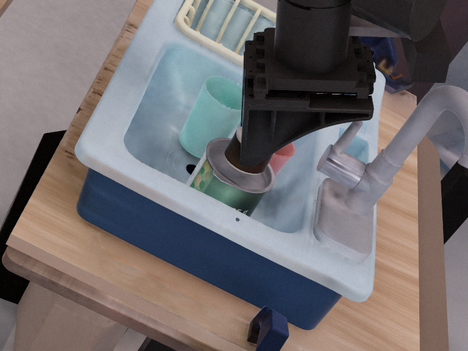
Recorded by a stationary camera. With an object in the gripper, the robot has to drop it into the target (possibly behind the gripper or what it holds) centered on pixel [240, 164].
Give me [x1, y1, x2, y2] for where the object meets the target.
[190, 100, 310, 220]
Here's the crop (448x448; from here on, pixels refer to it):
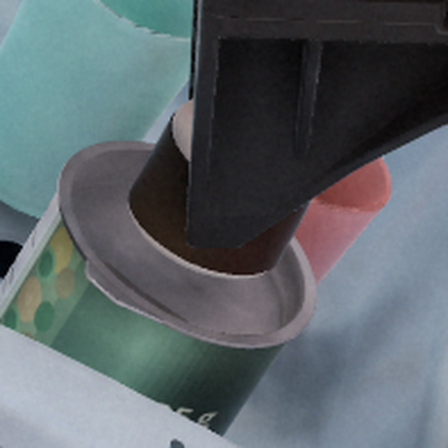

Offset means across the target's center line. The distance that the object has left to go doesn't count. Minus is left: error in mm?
1.6 mm

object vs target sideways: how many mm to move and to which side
1.6 mm, left
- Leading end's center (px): (197, 240)
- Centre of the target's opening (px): (188, 240)
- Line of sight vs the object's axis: 56°
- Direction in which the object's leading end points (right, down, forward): [-0.41, 0.71, 0.57]
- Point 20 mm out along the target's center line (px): (229, 178)
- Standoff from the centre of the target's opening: 0.0009 m
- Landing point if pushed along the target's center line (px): (195, 243)
